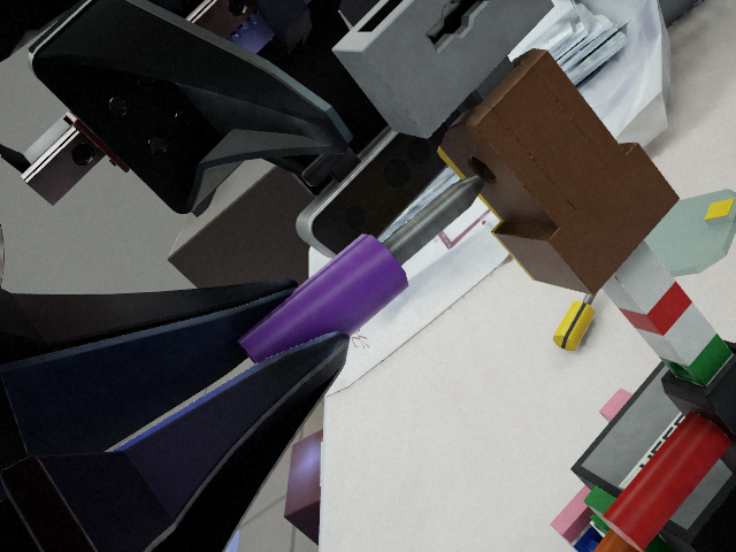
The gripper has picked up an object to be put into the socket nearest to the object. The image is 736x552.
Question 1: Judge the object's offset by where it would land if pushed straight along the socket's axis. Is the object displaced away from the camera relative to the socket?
Yes
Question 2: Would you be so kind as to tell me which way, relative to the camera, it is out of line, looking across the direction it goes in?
Away from the camera
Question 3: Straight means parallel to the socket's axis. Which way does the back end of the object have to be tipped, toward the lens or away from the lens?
Away from the lens
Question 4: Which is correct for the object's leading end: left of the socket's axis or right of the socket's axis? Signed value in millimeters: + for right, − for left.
1.2
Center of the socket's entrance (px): (481, 169)
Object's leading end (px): (479, 179)
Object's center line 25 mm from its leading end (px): (402, 245)
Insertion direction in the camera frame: [0.68, -0.72, 0.13]
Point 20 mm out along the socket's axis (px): (425, 230)
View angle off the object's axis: 67°
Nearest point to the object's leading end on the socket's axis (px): (478, 173)
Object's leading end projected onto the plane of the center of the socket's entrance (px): (482, 176)
